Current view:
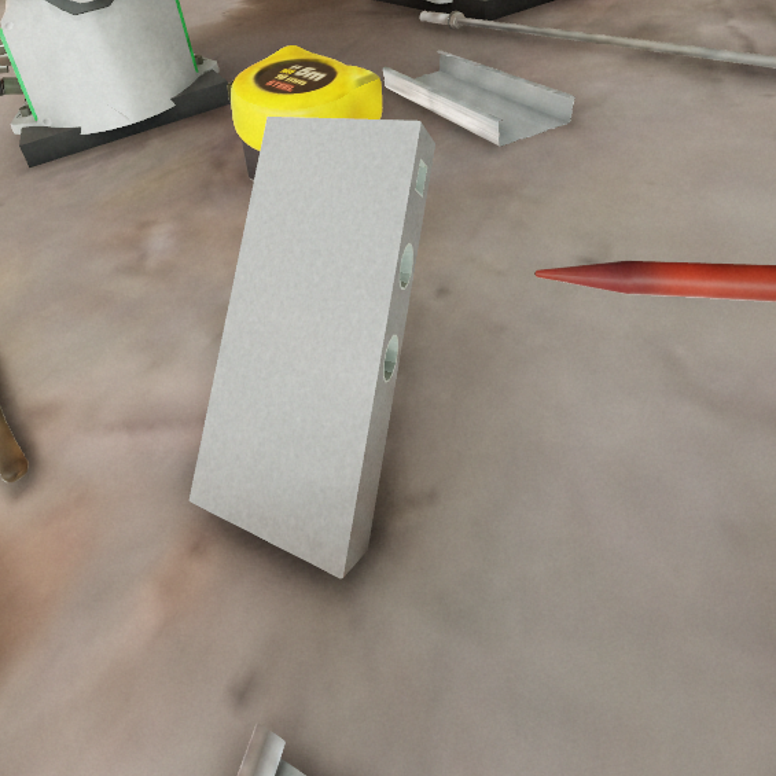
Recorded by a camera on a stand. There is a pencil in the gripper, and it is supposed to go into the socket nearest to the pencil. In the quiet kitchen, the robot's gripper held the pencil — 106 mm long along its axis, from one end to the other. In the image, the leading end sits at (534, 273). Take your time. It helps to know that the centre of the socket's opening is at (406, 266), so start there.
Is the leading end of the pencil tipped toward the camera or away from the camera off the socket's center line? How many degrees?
Toward, 5.0 degrees

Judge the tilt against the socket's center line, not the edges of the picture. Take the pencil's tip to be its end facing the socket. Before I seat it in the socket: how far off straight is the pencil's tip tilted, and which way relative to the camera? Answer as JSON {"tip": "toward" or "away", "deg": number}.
{"tip": "toward", "deg": 5.0}

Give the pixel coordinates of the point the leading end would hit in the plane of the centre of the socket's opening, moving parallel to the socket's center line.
(405, 253)

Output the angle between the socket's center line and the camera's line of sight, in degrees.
75.8 degrees

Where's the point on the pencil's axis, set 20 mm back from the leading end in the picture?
(642, 278)

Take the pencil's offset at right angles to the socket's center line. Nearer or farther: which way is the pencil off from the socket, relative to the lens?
Nearer

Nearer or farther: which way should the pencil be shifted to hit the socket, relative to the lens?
Farther

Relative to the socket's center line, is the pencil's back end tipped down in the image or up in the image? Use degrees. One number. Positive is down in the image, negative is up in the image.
-7.6
